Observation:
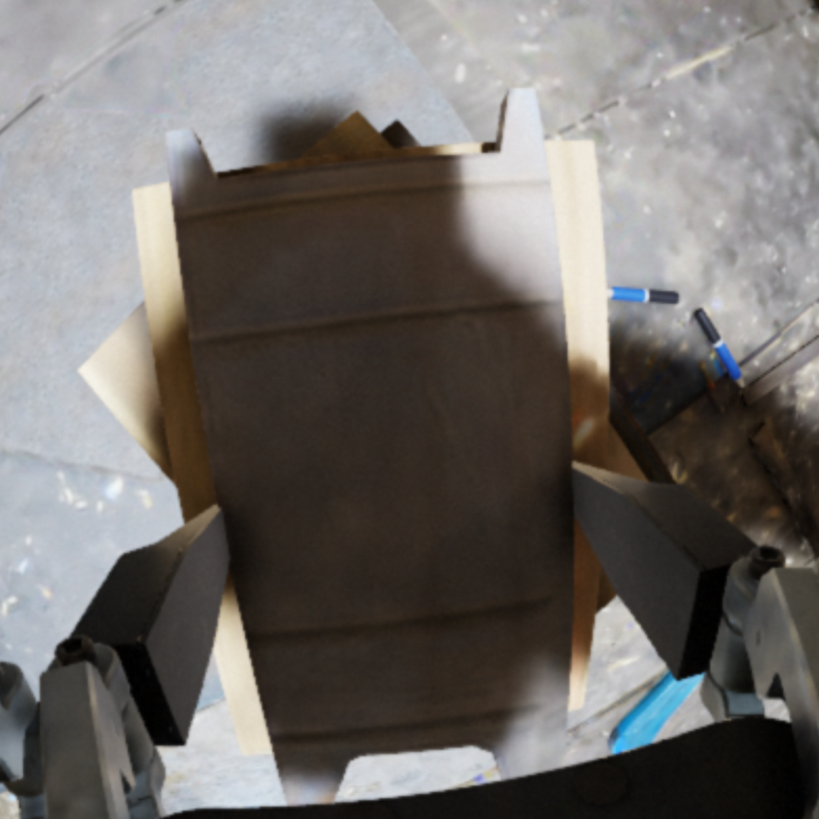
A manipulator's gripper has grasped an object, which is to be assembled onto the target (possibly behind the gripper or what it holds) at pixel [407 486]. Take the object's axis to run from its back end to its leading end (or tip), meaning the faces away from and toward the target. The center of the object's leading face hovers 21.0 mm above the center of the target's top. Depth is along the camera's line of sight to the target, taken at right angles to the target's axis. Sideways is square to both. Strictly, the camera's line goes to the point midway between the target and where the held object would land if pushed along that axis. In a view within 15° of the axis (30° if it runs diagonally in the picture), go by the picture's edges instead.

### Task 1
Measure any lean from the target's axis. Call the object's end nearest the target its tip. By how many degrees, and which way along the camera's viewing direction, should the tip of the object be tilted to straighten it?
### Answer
7° toward the camera
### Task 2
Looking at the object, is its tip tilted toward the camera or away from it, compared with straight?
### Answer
away
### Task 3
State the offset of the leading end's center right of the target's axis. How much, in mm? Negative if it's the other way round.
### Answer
-0.2
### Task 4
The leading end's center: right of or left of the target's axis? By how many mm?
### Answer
0.2 mm left
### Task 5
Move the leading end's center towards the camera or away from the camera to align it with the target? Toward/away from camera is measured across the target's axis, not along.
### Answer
Away
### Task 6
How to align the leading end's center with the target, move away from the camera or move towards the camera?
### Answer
Away
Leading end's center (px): (405, 483)
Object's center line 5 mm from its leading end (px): (407, 487)
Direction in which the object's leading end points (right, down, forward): [0.03, -0.07, 1.00]
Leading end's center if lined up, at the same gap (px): (417, 514)
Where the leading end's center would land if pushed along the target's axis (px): (396, 459)
